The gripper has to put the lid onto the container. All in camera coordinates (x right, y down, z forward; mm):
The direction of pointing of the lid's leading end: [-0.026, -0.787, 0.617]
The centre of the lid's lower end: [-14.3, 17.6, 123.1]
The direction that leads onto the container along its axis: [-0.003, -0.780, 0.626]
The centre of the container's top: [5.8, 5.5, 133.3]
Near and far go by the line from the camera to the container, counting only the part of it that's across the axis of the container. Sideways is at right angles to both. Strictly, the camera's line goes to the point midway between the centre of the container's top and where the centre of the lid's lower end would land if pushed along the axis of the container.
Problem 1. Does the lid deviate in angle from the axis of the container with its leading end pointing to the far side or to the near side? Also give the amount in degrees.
near side, 1°
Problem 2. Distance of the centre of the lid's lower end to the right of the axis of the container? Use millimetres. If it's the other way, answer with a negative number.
-20.2
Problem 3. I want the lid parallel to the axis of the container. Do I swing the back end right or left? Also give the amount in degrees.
left, 1°
